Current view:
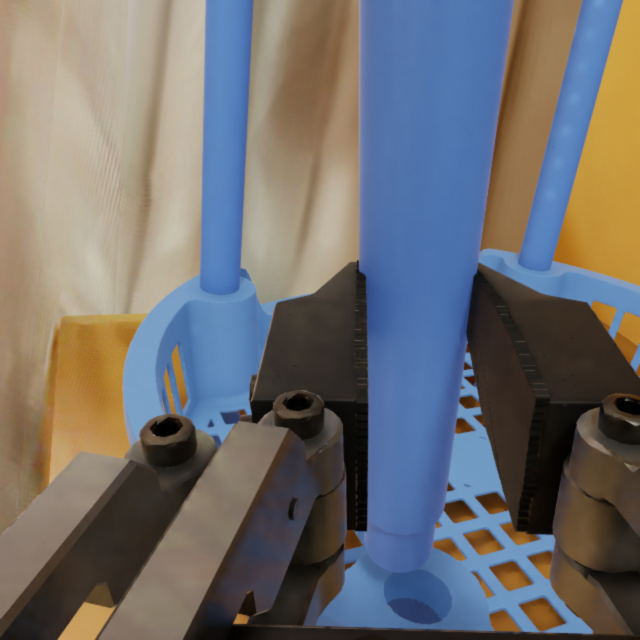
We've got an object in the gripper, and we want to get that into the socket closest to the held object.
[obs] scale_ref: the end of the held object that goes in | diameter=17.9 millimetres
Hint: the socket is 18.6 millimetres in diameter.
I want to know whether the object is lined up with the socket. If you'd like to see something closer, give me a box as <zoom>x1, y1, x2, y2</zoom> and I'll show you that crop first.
<zoom>200, 250, 590, 640</zoom>
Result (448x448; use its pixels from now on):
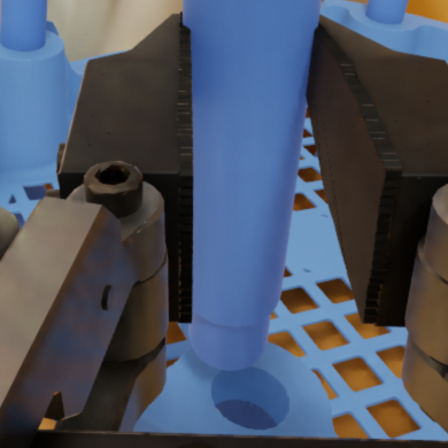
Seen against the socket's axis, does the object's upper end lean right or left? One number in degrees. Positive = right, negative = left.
-4
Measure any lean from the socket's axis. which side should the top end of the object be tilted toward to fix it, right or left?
right
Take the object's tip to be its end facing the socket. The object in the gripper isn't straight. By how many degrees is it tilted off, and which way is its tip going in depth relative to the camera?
14°, tip away from the camera
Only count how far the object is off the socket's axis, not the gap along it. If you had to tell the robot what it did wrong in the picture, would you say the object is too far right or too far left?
I'd say it's too far left.
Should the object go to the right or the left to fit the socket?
It should go to the right.
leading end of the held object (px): [227, 337]
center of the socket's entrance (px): [250, 395]
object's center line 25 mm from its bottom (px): [232, 269]
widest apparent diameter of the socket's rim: 81 px
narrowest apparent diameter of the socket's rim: 60 px
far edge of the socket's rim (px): [255, 367]
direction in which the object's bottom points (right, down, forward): [0.04, 0.78, 0.63]
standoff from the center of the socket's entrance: 16.6 mm
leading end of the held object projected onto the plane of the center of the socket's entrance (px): [217, 388]
